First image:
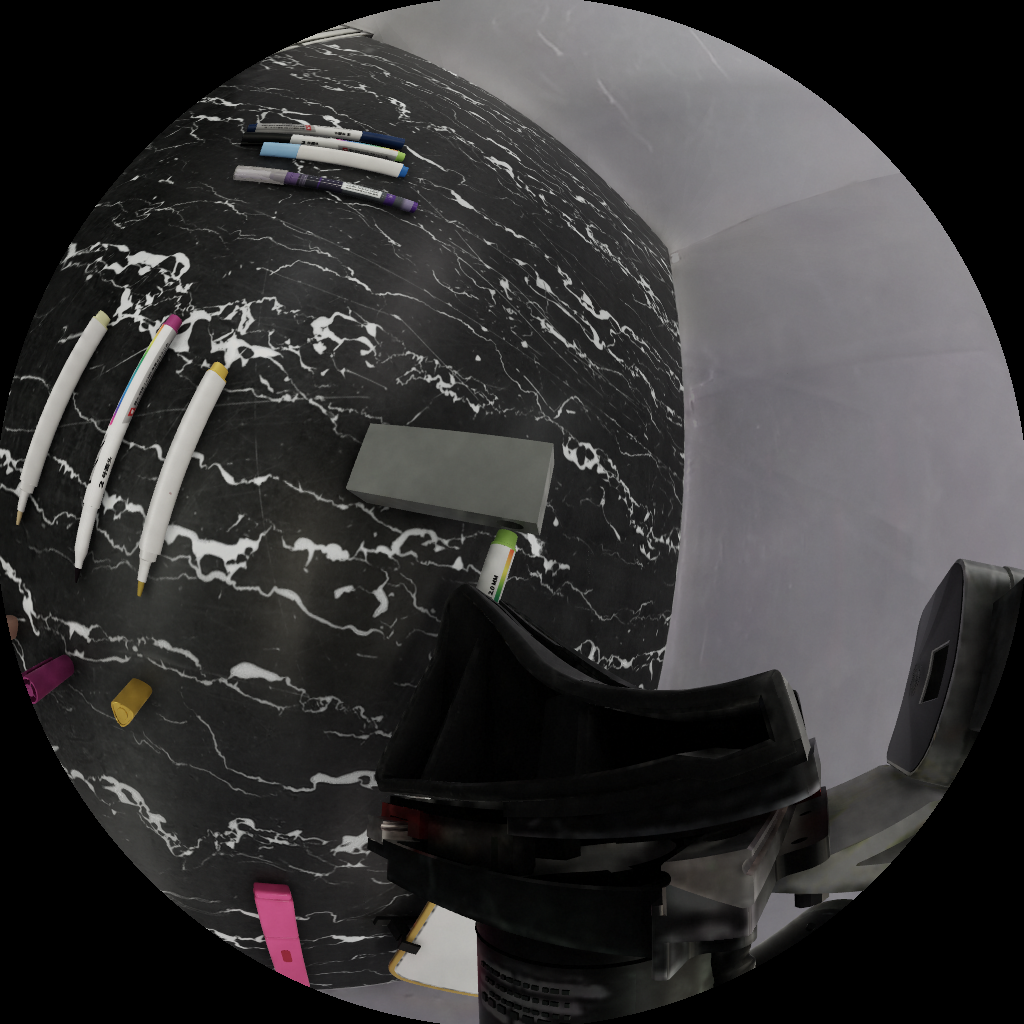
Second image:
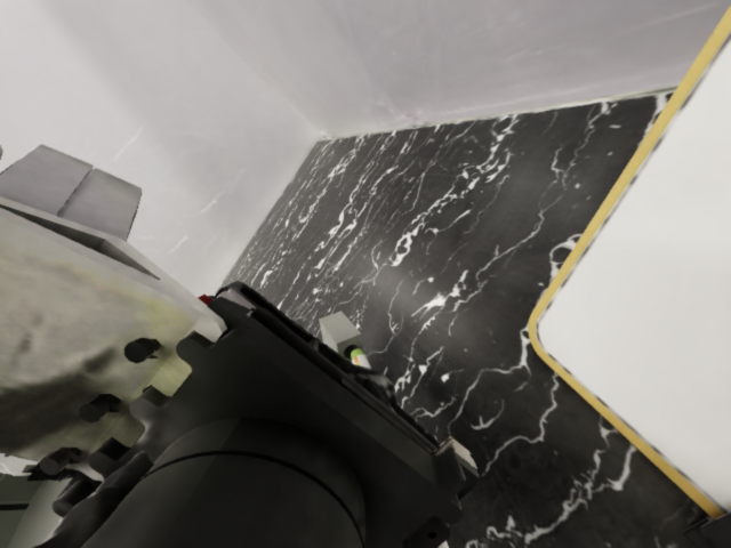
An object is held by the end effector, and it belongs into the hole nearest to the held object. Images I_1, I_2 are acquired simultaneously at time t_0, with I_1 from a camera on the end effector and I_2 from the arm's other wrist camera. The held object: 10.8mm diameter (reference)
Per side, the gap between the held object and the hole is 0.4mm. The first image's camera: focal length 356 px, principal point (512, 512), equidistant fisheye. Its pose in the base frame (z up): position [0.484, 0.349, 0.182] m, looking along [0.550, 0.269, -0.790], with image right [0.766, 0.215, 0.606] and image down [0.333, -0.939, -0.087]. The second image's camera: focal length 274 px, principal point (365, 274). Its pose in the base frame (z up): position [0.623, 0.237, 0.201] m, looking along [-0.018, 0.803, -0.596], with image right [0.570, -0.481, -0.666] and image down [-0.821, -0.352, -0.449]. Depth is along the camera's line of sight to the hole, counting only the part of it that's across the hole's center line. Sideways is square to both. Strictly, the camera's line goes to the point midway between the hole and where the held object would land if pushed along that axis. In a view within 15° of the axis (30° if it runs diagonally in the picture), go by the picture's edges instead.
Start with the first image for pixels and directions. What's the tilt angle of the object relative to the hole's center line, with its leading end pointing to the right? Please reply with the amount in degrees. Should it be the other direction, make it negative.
+5
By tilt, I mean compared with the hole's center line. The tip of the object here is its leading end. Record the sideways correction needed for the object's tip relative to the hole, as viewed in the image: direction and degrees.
Left, 5°
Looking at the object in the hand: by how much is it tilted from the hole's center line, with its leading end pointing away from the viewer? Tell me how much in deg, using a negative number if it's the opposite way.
+10
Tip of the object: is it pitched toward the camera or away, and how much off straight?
Away, 10°
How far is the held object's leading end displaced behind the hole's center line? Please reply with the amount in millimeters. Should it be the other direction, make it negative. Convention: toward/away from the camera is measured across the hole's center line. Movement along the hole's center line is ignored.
+3
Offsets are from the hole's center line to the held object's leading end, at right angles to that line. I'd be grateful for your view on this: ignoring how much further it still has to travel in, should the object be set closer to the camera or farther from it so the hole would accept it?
closer
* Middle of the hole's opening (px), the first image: (509, 524)
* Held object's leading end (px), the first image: (507, 533)
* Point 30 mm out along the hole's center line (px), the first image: (493, 595)
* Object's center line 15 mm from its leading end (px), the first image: (497, 565)
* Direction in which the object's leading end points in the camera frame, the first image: [0.29, -0.86, 0.43]
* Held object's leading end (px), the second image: (356, 353)
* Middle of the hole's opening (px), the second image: (350, 351)
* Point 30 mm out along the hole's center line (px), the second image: (371, 378)
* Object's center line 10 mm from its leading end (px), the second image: (360, 363)
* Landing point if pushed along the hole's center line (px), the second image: (354, 350)
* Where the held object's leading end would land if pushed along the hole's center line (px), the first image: (509, 526)
